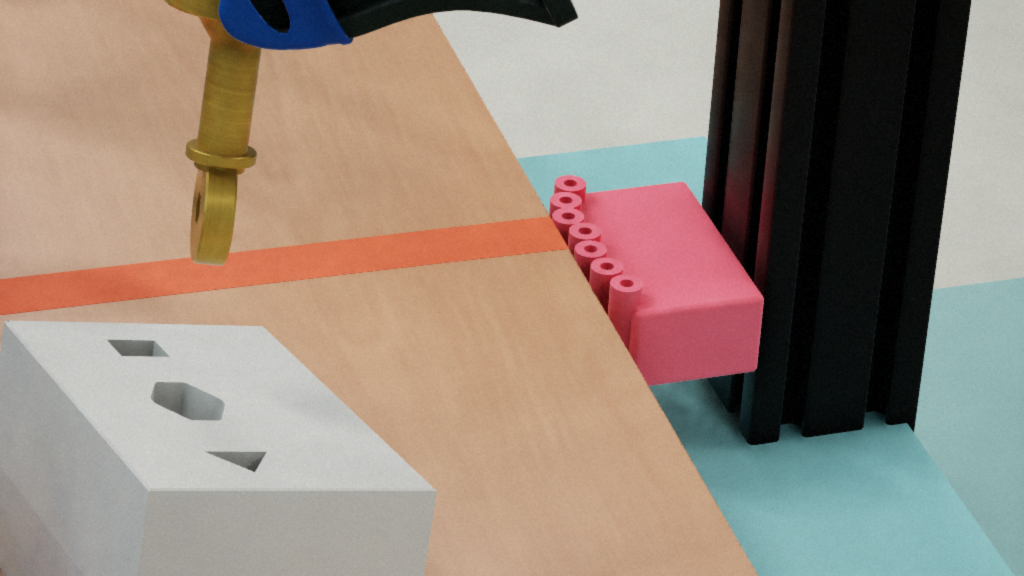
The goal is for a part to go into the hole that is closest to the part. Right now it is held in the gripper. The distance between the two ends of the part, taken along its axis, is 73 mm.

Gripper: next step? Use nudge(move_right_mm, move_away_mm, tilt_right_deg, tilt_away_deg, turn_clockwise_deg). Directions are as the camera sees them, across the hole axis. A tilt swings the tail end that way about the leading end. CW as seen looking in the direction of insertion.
nudge(0.1, -10.7, 0, 1, 0)
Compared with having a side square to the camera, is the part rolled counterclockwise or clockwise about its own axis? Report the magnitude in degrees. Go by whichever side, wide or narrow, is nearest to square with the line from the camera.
Counterclockwise, 7°
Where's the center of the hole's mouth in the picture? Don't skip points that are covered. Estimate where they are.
(187, 401)
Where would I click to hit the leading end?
(206, 262)
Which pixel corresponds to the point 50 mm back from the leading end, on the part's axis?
(232, 73)
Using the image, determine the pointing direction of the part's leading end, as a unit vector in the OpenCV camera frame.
[-0.15, 0.95, 0.28]
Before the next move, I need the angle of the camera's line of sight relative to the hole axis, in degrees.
72°
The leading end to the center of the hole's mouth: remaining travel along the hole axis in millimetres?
34.2 mm
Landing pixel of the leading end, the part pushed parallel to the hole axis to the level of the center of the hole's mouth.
(189, 388)
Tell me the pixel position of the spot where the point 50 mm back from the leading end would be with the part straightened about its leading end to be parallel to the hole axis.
(232, 72)
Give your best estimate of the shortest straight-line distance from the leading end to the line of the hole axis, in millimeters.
10.7 mm
